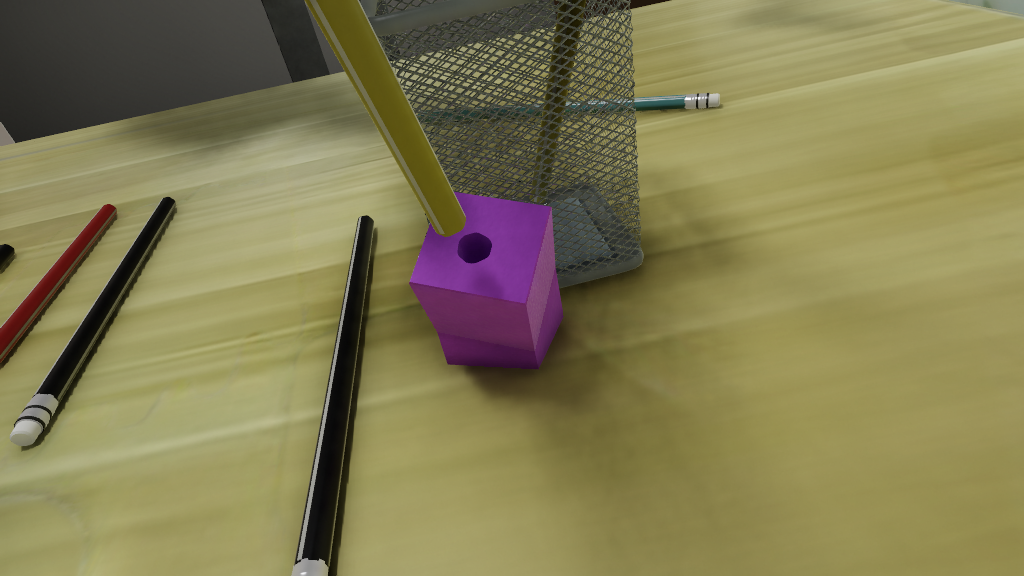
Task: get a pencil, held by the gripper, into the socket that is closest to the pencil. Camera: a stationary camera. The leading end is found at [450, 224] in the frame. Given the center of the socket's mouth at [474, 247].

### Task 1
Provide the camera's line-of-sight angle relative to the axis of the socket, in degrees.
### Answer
31 degrees
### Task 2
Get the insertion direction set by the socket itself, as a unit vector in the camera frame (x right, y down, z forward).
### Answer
[0.10, 0.43, 0.90]
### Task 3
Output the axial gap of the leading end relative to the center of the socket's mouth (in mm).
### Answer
14 mm
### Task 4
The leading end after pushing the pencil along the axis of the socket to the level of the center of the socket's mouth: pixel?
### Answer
[461, 254]
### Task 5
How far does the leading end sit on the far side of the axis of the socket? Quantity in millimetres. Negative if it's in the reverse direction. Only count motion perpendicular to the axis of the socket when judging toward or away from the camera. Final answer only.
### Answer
-1
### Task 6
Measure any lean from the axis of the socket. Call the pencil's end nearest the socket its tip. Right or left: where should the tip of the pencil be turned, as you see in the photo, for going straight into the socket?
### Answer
left
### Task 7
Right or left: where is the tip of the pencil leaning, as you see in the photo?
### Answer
right
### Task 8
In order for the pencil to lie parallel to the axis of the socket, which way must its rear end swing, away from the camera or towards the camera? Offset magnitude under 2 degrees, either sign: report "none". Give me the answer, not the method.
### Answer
Towards
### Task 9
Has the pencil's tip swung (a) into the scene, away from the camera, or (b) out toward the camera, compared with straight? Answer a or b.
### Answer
b
